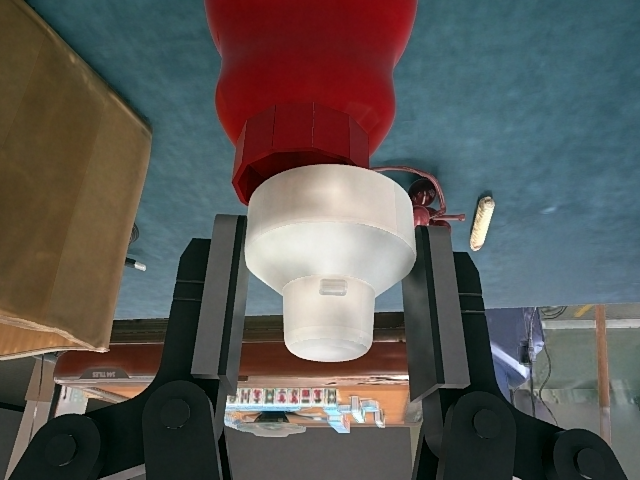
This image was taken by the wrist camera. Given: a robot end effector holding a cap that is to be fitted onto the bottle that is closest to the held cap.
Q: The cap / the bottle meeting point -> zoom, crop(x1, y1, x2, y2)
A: crop(130, 90, 510, 470)
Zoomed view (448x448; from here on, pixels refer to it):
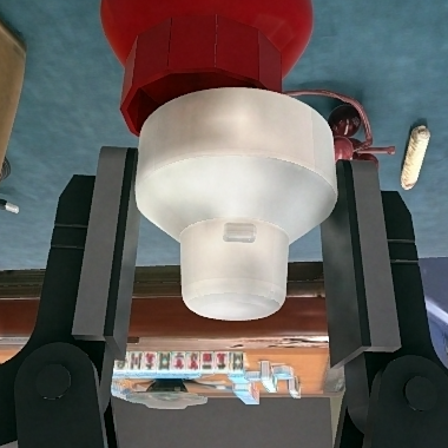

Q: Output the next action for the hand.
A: Shift the cap 7.5 mm to the left and 2.1 mm nearer to the camera. Then slide it straight on.
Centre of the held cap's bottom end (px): [235, 144]
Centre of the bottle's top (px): [202, 118]
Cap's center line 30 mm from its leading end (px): [233, 278]
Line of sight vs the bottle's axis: 57°
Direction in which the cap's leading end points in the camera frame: [0.02, -0.88, 0.47]
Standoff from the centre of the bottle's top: 5.2 mm
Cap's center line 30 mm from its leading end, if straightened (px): [233, 279]
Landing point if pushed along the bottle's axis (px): [236, 124]
